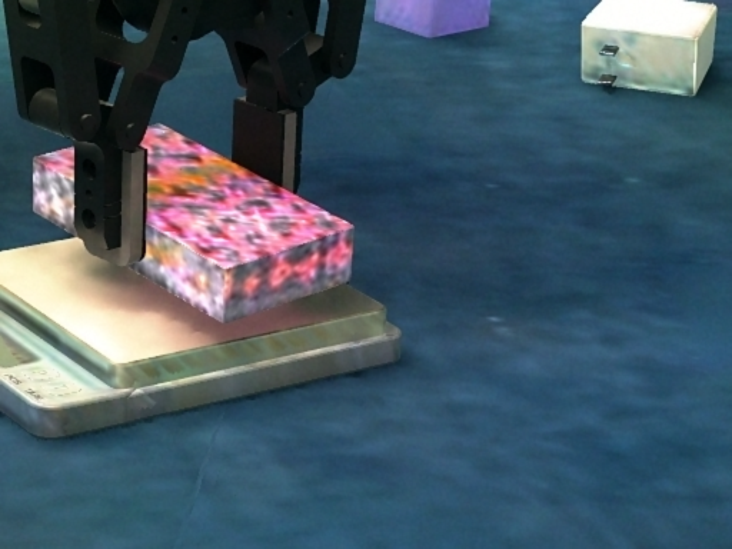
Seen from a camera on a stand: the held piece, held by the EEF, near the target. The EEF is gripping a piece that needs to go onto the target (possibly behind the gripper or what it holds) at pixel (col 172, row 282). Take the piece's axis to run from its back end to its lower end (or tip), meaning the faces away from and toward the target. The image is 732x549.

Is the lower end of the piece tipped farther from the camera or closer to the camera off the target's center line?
farther

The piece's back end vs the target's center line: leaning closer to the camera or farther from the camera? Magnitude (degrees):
closer, 4 degrees

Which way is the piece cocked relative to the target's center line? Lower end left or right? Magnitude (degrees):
left, 5 degrees

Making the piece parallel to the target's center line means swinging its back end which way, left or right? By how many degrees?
left, 5 degrees

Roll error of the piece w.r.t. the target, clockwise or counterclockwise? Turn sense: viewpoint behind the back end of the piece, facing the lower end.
counterclockwise

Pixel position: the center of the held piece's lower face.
(186, 245)

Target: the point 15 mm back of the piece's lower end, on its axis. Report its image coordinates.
(192, 202)

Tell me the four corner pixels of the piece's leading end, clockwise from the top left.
(23, 209), (154, 174), (353, 282), (223, 324)

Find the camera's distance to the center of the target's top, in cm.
89.6 cm

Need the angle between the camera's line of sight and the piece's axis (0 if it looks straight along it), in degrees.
65 degrees

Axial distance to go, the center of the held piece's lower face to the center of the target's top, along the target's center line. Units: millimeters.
13 mm

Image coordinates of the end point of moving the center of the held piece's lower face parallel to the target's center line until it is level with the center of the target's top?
(185, 284)

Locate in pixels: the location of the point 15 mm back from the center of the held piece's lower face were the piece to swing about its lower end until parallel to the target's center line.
(188, 201)
